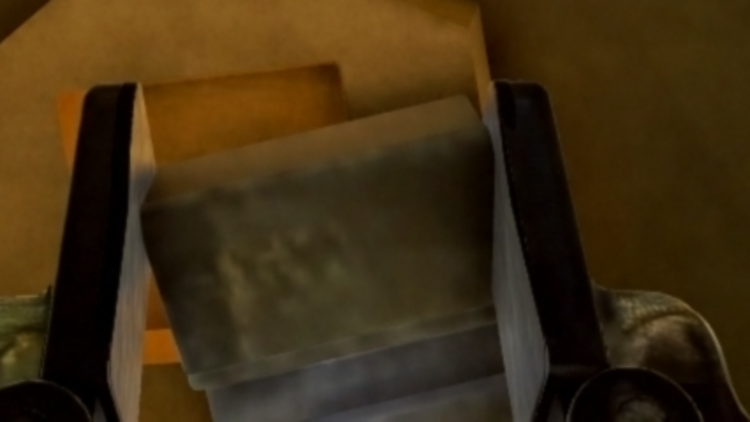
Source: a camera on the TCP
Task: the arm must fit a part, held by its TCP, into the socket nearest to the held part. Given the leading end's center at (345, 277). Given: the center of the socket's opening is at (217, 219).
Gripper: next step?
Swing the part's tail end 13° left and 2° down in the image, pivoting on its leading end. Roll it 4° clockwise, as seen from its tail end. Shift the part 21.2 mm left and 2.5 mm up in the image. Then slide it straight in.
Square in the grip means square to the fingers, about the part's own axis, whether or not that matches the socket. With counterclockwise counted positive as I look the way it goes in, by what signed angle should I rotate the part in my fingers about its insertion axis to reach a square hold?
-13°
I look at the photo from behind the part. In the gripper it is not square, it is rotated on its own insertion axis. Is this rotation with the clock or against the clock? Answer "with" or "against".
against
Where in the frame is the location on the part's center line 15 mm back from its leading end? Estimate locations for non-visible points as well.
(350, 325)
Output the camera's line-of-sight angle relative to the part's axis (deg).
22°
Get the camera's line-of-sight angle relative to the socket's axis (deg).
27°
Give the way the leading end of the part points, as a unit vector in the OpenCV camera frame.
[-0.01, -0.07, 1.00]
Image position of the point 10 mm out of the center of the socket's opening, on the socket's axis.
(195, 245)
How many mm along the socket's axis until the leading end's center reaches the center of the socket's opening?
10.4 mm
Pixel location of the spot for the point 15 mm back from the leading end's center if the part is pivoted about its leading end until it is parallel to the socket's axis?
(322, 328)
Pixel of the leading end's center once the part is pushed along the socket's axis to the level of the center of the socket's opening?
(358, 247)
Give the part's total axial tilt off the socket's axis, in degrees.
13°
